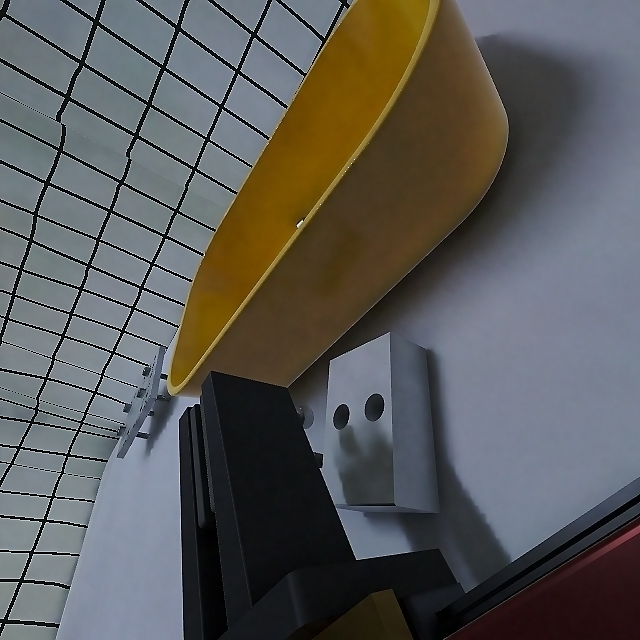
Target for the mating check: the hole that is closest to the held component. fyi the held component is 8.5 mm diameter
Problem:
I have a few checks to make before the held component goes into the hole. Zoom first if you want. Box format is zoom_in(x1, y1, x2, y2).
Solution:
zoom_in(280, 380, 380, 480)
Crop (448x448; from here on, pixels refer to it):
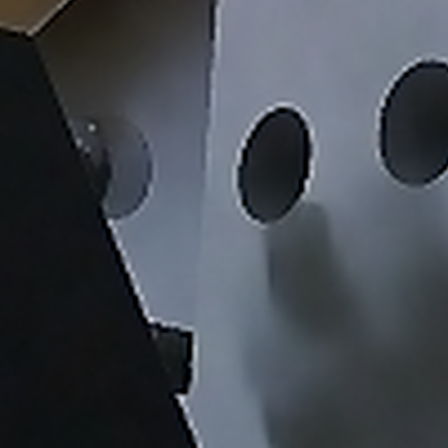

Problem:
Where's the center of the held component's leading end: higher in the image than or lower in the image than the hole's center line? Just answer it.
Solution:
lower

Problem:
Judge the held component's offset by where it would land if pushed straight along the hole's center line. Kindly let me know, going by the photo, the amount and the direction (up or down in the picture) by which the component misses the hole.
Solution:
Down, 3.9 mm

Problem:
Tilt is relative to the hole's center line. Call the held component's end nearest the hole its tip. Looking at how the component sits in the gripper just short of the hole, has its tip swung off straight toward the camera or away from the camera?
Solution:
Its tip has swung 15° away from the camera.

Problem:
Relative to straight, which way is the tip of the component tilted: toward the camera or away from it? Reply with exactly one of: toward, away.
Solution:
away

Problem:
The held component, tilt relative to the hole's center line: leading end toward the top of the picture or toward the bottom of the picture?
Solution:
up

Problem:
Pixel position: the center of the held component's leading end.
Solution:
(117, 167)

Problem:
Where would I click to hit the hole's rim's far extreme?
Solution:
(241, 155)

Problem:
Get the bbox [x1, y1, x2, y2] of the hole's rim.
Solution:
[238, 107, 311, 223]

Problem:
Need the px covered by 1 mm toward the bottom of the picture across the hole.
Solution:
11.5

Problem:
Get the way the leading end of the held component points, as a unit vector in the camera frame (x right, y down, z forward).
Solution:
[0.67, 0.17, 0.72]

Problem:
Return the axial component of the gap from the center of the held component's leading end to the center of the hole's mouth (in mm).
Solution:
15.3

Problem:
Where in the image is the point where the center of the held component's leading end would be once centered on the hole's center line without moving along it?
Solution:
(135, 122)

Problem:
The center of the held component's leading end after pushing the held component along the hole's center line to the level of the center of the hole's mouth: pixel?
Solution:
(257, 206)
